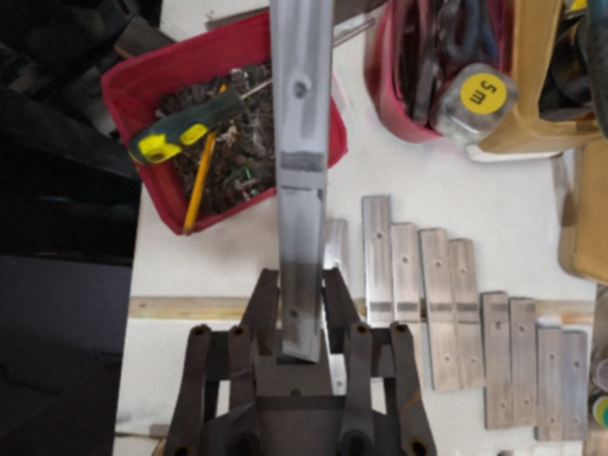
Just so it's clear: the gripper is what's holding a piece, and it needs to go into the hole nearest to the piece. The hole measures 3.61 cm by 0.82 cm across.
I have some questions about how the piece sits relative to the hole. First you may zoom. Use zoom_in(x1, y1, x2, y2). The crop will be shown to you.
zoom_in(230, 230, 390, 390)
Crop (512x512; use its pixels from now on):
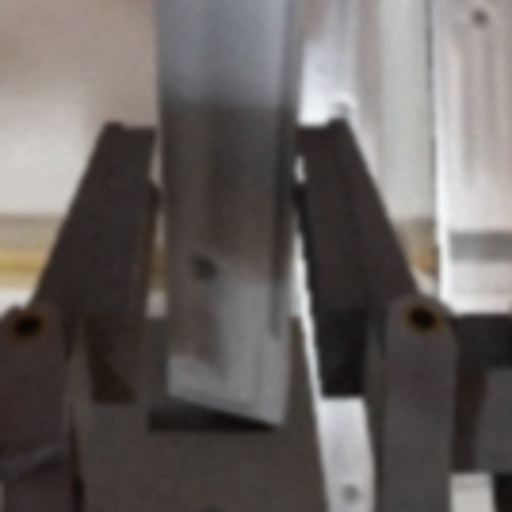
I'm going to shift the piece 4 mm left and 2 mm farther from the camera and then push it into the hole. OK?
Not yet. Roll the piece 18 deg counterclockwise, as seen from its tail end. Then make that move, and push it straight in.
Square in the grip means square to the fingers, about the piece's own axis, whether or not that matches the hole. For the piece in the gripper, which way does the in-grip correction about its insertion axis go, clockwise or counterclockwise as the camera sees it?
counterclockwise
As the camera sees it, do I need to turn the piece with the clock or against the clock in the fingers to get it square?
against
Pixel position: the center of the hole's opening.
(210, 419)
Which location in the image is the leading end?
(226, 402)
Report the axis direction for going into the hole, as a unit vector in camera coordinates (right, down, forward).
[-0.03, 0.91, 0.40]
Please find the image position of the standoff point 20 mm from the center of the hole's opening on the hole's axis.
(211, 369)
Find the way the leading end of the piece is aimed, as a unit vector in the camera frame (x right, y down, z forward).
[-0.01, 0.93, 0.38]
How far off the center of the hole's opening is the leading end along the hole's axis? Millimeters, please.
10 mm
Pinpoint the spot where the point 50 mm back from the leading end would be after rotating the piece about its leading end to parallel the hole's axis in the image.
(232, 263)
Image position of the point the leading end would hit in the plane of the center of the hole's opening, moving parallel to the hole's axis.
(225, 426)
